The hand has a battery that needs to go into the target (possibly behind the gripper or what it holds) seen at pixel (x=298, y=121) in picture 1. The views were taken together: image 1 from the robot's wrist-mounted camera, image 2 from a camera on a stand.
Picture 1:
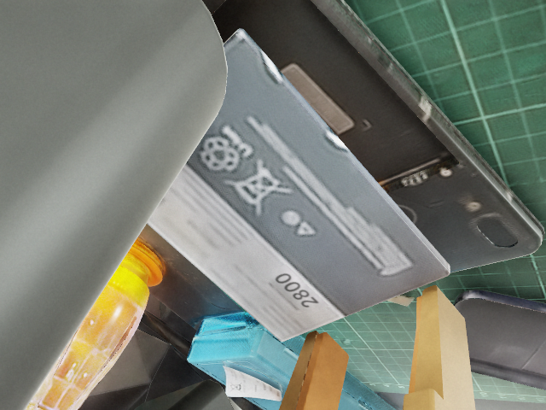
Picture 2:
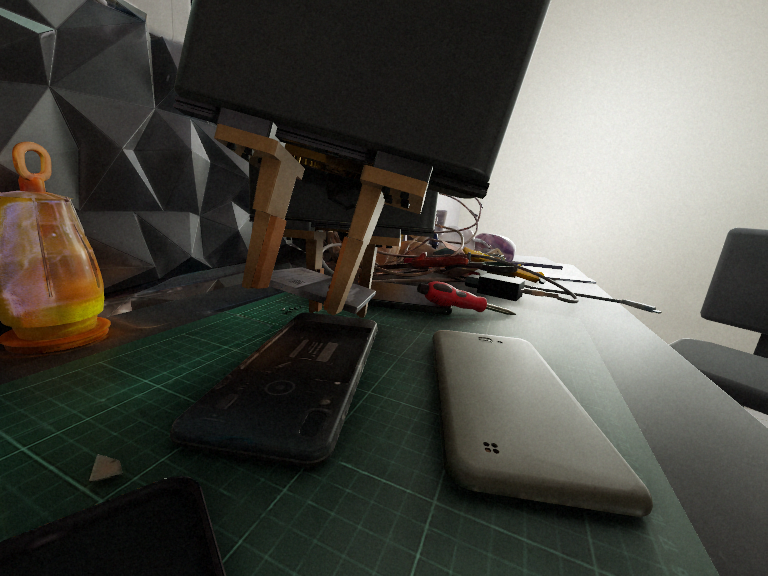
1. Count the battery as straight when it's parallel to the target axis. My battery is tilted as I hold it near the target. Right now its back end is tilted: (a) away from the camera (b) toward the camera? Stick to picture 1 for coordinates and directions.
b
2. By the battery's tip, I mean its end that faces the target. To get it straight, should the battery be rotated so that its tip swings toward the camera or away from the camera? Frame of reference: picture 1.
Toward the camera
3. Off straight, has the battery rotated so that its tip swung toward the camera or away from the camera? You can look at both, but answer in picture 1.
Away from the camera
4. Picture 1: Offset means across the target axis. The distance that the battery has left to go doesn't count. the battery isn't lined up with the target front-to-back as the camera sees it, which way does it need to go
back, away from the camera
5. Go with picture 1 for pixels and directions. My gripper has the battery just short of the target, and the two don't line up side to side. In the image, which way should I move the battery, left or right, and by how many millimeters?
Left, 1.0 mm
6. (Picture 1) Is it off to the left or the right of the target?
right
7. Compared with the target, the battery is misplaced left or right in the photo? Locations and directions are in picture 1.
Right
